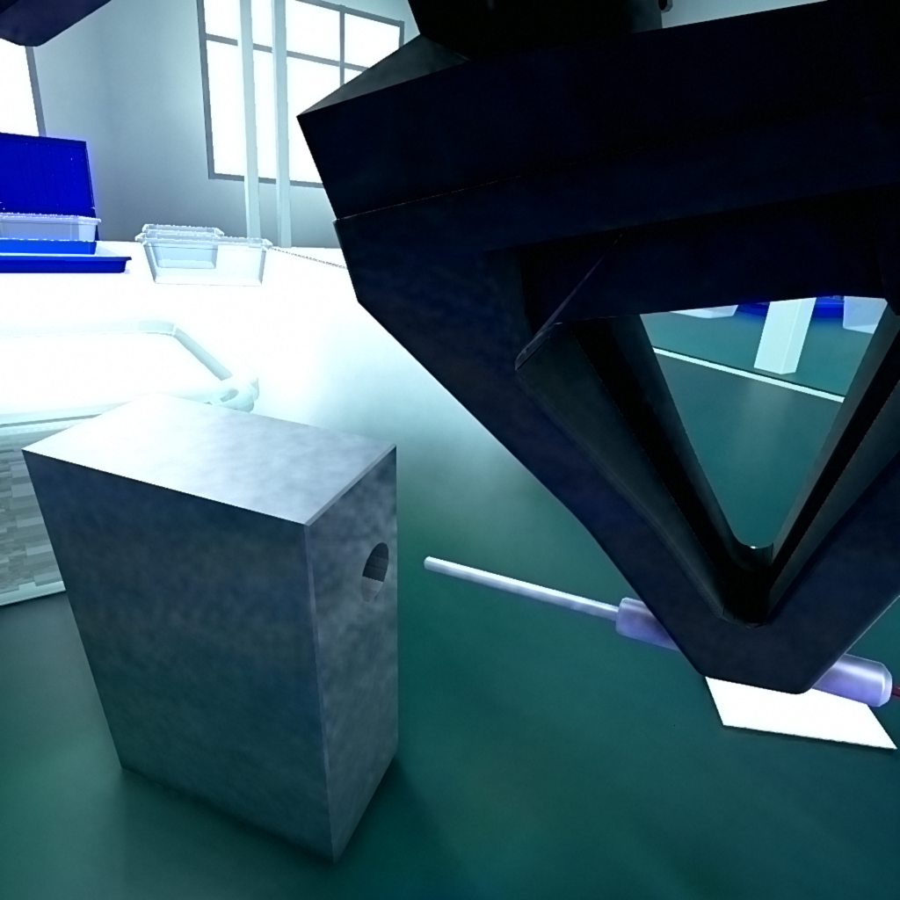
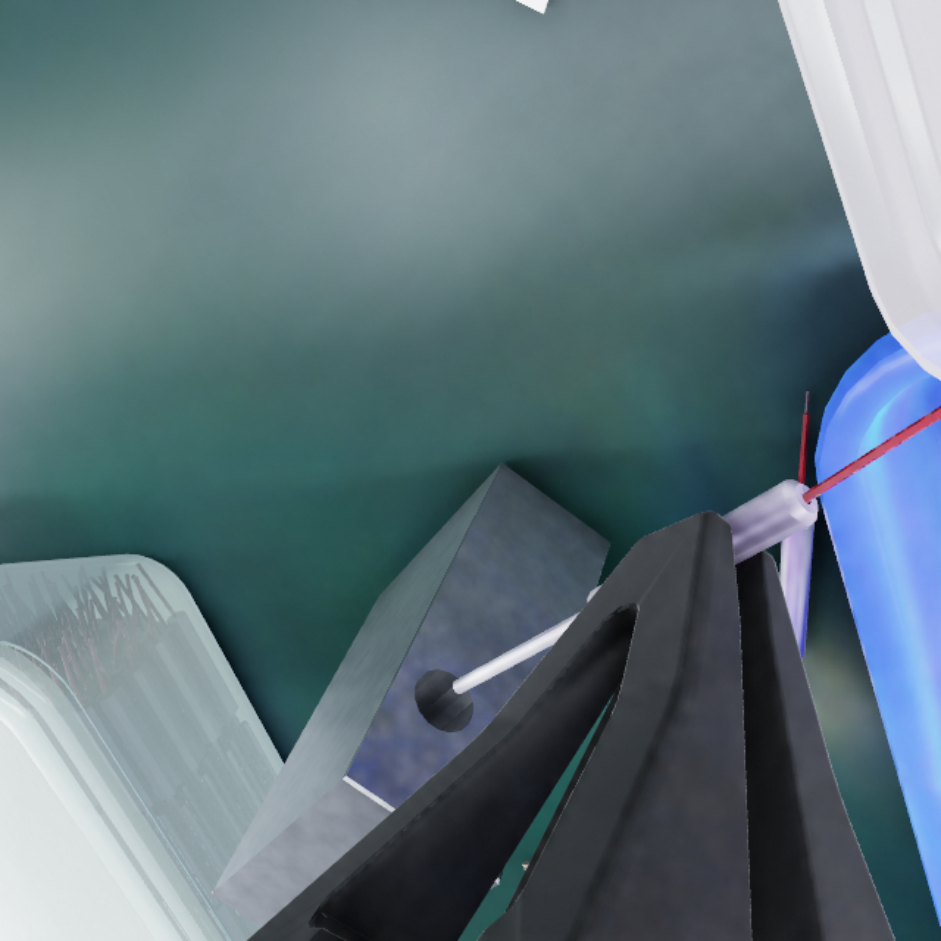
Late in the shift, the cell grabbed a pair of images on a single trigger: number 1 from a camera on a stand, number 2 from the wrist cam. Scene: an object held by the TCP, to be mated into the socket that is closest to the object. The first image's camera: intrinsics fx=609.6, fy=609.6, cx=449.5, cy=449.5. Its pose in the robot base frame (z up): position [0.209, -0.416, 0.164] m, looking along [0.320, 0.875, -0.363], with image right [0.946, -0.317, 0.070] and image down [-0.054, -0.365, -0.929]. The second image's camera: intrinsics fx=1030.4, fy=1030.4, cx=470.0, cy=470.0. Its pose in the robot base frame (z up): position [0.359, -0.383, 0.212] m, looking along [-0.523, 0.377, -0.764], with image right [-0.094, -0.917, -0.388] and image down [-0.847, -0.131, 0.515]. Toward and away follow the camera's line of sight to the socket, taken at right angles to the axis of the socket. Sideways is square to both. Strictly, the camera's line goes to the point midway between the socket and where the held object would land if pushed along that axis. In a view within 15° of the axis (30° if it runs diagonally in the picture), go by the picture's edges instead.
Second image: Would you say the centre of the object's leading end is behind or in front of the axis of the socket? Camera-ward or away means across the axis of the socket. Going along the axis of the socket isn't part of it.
in front

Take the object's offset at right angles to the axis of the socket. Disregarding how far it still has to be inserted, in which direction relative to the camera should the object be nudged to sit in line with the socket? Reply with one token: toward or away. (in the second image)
away

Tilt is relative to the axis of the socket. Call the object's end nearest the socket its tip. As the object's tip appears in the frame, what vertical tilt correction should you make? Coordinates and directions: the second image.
Tip tilted down

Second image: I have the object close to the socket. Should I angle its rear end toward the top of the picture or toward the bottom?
Top
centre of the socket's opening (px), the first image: [375, 571]
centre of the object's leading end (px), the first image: [425, 562]
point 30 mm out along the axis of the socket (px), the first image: [524, 614]
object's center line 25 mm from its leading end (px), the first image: [552, 597]
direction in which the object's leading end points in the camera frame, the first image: [-0.89, -0.16, 0.44]
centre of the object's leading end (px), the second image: [457, 687]
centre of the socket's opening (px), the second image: [444, 700]
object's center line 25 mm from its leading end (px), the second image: [551, 635]
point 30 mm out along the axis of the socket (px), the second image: [539, 618]
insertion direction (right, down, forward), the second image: [-0.51, 0.57, 0.64]
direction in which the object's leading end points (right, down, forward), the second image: [-0.57, 0.45, 0.69]
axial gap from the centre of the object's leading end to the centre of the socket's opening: 9.8 mm
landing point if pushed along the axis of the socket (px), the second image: [428, 712]
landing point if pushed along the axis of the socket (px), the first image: [379, 549]

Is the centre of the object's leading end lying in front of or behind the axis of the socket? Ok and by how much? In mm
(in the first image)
1.4 mm in front
